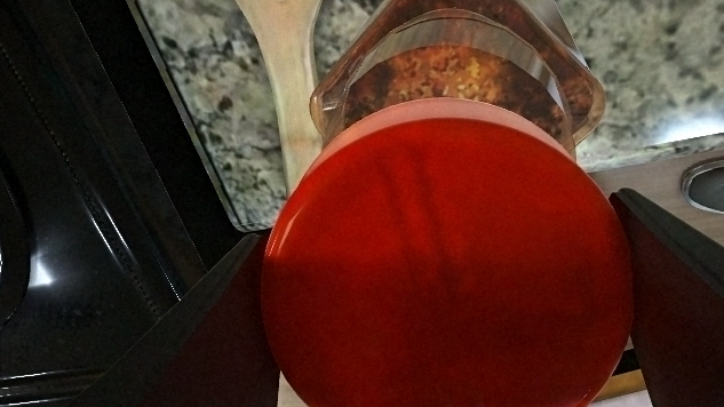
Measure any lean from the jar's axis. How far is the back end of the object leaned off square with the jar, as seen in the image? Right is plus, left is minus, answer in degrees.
4°
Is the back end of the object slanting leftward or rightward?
It slants rightward.
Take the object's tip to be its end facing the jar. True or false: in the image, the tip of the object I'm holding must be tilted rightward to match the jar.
True
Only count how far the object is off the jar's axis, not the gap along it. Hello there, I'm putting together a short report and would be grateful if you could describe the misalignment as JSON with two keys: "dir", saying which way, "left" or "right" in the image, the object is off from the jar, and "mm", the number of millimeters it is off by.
{"dir": "right", "mm": 1.3}
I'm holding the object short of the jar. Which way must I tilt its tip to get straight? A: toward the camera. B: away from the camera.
A
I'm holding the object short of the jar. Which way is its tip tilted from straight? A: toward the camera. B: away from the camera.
B
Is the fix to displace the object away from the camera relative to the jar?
No
